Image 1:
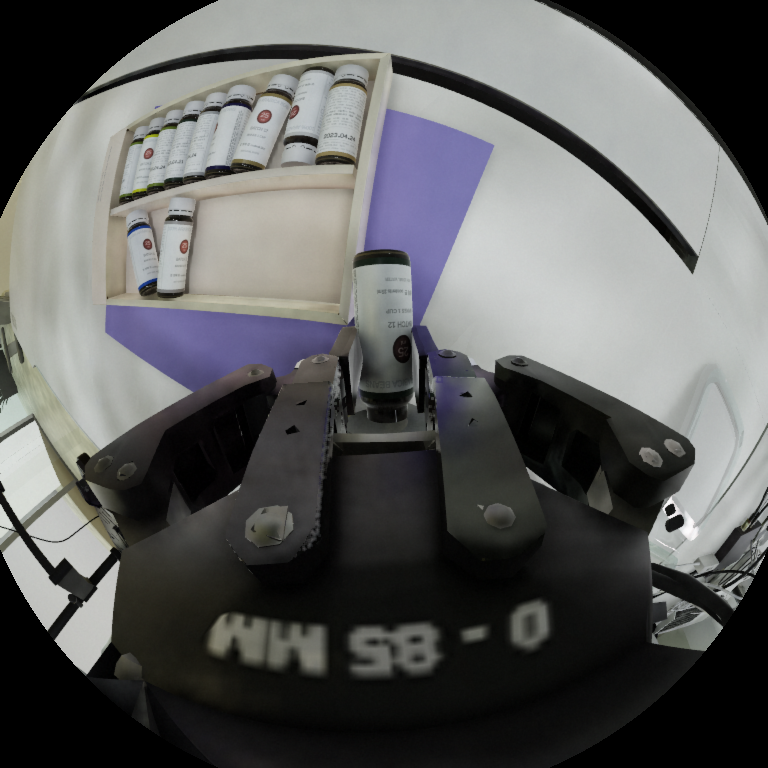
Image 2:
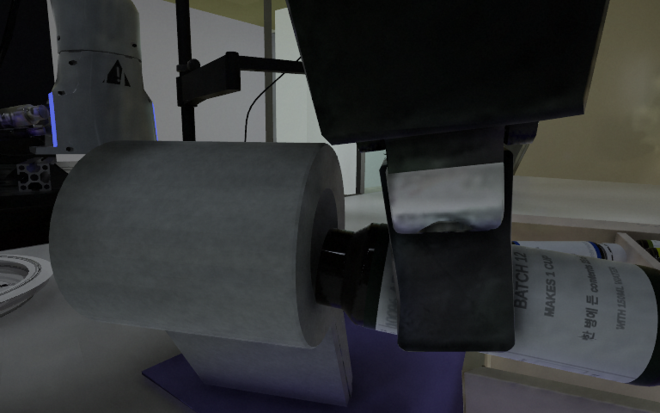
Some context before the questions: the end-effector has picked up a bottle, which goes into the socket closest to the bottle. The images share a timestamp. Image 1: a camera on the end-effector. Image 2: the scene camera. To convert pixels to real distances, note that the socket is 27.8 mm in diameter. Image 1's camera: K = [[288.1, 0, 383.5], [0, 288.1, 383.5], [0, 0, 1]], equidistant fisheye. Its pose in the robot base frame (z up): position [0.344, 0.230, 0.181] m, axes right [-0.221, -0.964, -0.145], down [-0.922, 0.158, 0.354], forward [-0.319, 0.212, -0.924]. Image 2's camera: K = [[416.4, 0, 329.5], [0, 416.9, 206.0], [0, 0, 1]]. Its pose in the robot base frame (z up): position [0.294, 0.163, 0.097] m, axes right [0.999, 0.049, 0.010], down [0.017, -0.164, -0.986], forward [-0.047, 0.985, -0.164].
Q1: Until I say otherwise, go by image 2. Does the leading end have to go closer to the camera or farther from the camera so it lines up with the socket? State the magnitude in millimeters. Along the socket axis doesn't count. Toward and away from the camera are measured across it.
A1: farther, 3.3 mm
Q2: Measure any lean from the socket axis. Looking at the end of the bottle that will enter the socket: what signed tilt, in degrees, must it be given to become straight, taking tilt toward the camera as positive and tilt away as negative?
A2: -3°
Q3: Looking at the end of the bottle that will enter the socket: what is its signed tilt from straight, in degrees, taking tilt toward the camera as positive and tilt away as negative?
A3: 3°
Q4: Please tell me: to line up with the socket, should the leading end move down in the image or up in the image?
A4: up
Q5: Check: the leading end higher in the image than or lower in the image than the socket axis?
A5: lower
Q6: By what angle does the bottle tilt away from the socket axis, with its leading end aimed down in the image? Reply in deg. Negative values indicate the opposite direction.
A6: -6
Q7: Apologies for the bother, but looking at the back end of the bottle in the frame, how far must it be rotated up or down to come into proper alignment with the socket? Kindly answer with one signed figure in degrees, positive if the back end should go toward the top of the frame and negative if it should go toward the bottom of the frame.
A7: +6°
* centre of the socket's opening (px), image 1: (376, 421)
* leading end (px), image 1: (387, 415)
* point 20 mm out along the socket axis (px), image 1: (373, 378)
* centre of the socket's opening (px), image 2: (325, 244)
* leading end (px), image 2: (325, 265)
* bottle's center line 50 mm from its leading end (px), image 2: (551, 307)
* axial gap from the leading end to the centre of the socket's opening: 1.1 mm
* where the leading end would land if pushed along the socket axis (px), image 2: (321, 265)
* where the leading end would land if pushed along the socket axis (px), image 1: (387, 417)
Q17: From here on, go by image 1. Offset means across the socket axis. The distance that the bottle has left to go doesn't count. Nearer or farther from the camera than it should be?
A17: farther
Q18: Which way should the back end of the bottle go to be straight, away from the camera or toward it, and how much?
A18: Toward the camera, 6 degrees.
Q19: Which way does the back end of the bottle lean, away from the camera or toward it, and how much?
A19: Away from the camera, 6 degrees.
